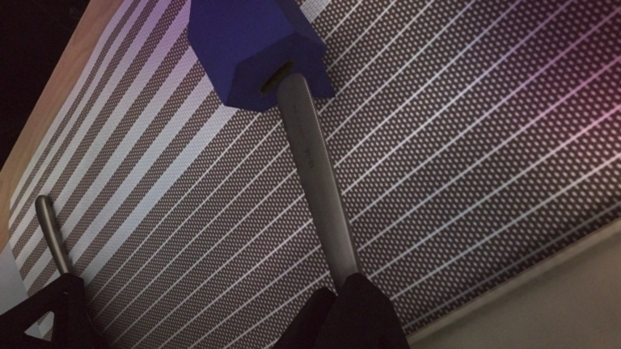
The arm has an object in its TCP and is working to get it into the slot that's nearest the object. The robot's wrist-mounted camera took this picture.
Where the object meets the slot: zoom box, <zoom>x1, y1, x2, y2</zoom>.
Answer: <zoom>200, 0, 450, 250</zoom>
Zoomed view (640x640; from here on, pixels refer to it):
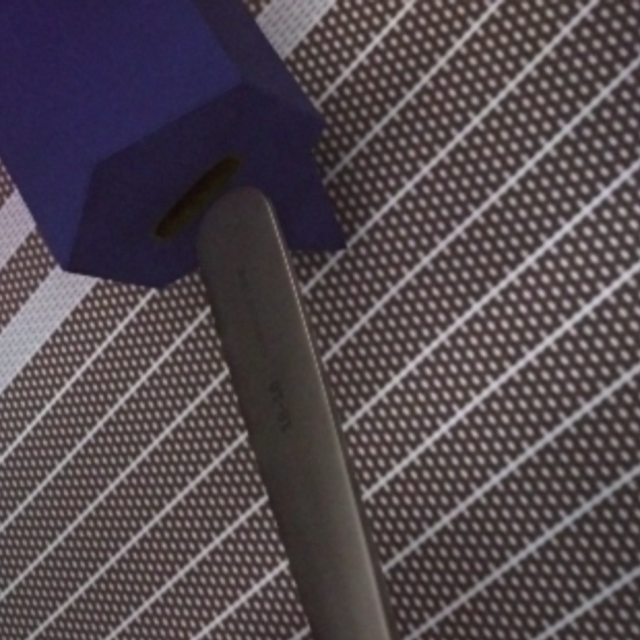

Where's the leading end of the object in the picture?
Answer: (224, 198)

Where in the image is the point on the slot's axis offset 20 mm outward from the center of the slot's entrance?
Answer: (263, 307)

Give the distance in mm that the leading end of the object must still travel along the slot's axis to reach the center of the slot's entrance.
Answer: 7.2 mm

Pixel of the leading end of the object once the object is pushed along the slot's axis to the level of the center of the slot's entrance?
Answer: (199, 159)

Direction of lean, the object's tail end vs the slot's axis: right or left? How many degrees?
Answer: Left, 11.9°

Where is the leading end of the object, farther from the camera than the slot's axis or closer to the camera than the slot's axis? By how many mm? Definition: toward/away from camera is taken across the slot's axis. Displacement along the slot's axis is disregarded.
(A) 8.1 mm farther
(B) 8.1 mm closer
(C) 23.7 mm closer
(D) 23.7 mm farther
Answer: B

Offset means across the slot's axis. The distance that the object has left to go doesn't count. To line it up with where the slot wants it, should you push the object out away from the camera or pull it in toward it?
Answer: Push out

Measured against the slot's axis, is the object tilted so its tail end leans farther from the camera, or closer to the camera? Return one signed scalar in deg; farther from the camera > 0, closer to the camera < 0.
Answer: -11.0

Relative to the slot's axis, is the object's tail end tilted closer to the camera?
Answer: Yes

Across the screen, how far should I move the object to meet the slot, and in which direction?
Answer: 3.3 mm to the left

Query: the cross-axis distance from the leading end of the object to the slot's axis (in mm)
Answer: 8.7 mm
